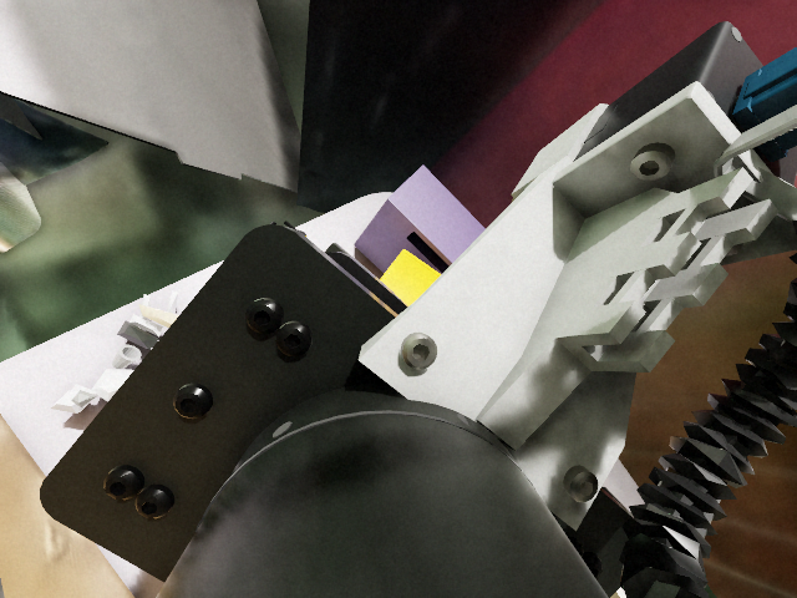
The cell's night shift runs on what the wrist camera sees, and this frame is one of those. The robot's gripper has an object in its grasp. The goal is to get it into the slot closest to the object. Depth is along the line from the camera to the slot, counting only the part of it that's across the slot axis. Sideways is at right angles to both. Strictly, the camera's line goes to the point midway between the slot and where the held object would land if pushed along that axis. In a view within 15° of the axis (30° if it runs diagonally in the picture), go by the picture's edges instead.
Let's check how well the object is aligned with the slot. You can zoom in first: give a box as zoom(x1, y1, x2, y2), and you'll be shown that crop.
zoom(390, 200, 520, 330)
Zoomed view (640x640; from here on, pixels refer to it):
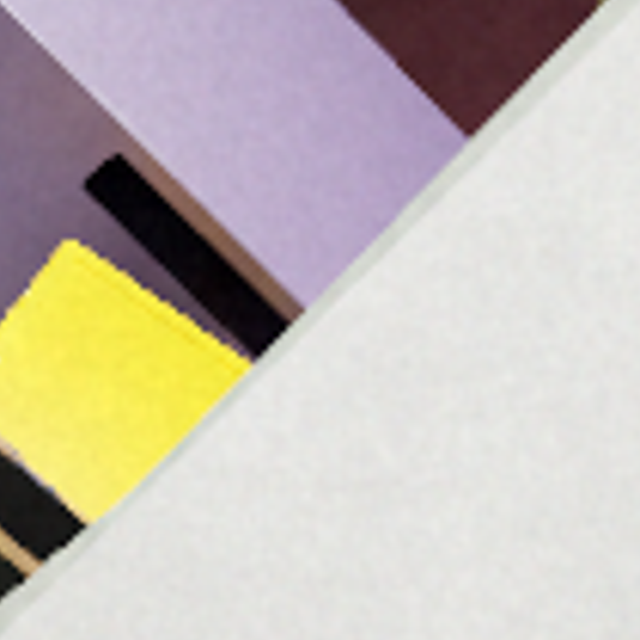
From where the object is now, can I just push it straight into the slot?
No. Tilt the object's rear end 3° to the left, pivoting on its leading end. Turn it 12° clockwise, as seen from its rear end. Then guide it straight in.
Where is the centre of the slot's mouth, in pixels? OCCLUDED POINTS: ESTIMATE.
(226, 295)
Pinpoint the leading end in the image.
(196, 333)
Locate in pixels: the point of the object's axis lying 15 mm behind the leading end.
(138, 420)
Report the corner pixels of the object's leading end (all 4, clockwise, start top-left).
(69, 233), (336, 416), (321, 432), (59, 252)
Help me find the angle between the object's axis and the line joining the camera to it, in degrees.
53
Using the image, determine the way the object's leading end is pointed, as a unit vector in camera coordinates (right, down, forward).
[0.50, -0.71, 0.50]
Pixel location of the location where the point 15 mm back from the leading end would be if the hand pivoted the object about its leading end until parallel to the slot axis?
(133, 416)
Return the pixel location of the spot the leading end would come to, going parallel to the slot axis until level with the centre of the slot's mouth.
(225, 296)
